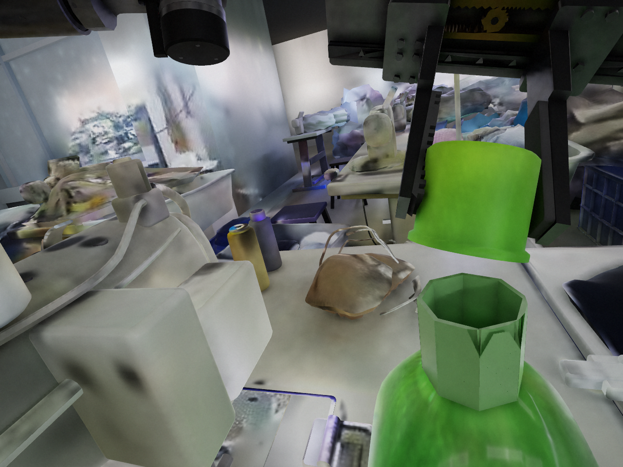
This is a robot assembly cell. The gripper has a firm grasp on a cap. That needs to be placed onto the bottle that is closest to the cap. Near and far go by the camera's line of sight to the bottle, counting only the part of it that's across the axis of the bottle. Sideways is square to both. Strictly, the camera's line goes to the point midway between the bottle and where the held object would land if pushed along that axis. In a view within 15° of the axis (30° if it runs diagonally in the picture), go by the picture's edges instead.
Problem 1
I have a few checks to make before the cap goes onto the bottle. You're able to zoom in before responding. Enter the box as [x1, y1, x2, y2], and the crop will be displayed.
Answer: [300, 110, 550, 360]
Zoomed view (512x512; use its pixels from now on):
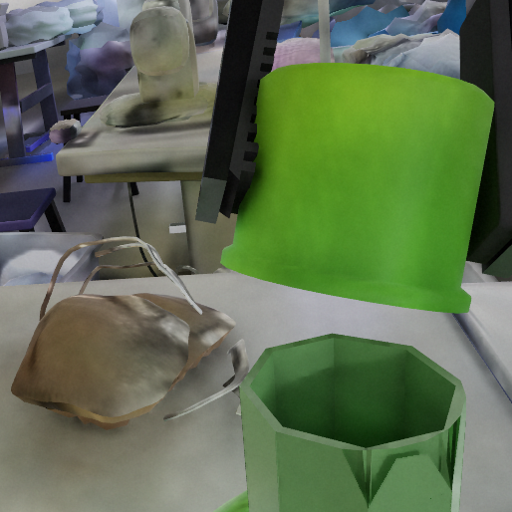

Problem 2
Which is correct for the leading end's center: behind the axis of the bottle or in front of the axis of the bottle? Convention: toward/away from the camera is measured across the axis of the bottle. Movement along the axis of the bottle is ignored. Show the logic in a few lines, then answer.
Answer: Leading end at (334, 287), bottle at (347, 385)
Gap along the axis ≈ 9.2 mm
Pushed straight on, it lands at (335, 335)
Its miss has a component of 49.2 px away from the viewer
Scale that way ≈ 3.36 px/mm
Offset = 49.2 / 3.36 = 14.6 mm
Answer: Behind

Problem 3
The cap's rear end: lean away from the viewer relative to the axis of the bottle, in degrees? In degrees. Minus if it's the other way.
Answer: +21

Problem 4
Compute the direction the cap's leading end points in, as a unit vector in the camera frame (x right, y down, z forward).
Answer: [-0.18, 0.97, 0.13]

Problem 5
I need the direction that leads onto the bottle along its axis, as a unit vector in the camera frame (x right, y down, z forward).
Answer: [0.19, 0.92, 0.35]

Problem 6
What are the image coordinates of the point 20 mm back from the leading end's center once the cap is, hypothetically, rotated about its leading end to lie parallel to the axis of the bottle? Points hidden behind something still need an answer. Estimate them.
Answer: (331, 170)
